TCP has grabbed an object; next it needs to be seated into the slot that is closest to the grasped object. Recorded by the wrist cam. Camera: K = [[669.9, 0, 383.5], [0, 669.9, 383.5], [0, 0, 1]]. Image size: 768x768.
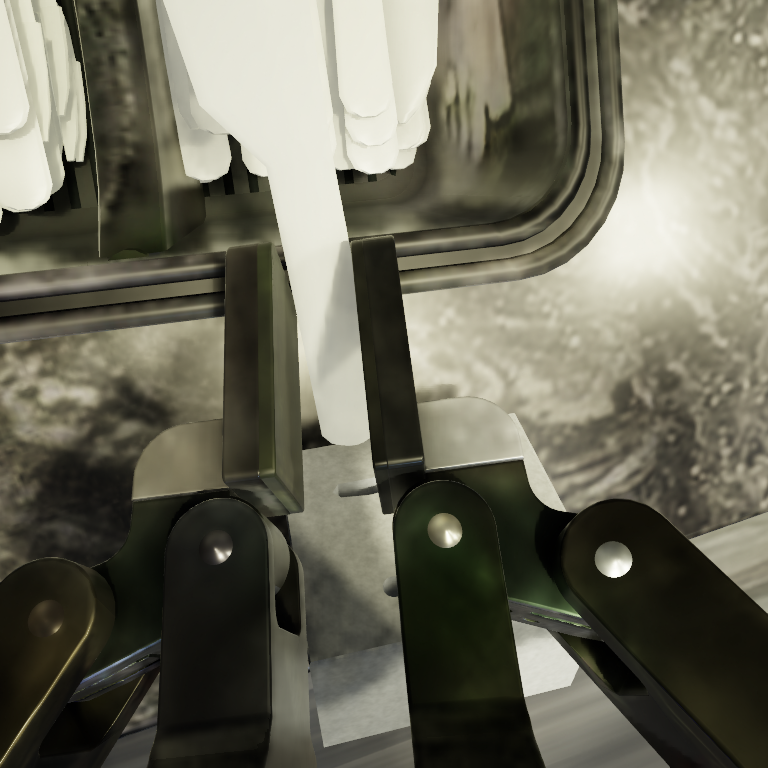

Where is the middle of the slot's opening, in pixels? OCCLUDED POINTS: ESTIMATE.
(367, 486)

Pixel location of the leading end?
(356, 441)

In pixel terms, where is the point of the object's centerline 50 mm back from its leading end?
(313, 265)

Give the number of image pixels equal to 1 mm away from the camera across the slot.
3.4

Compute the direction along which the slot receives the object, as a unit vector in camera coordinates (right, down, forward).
[0.00, 0.73, 0.69]

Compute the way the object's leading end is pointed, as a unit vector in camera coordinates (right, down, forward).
[0.10, 0.62, 0.78]

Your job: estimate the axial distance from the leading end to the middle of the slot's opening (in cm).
1.90 cm

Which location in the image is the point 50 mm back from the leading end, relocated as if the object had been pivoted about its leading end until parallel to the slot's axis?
(347, 236)

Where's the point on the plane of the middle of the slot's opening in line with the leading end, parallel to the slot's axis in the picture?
(359, 496)

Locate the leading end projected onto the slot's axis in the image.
(365, 432)

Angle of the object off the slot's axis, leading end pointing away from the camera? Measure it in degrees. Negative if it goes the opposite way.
8

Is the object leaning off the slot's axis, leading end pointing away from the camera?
Yes

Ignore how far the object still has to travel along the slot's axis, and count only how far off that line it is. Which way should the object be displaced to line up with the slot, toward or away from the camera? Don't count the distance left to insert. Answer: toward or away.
away

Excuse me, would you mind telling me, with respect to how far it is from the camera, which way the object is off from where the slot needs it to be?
Too near the camera

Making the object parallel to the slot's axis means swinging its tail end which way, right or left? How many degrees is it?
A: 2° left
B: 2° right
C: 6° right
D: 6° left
C

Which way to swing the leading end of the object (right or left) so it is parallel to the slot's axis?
Left
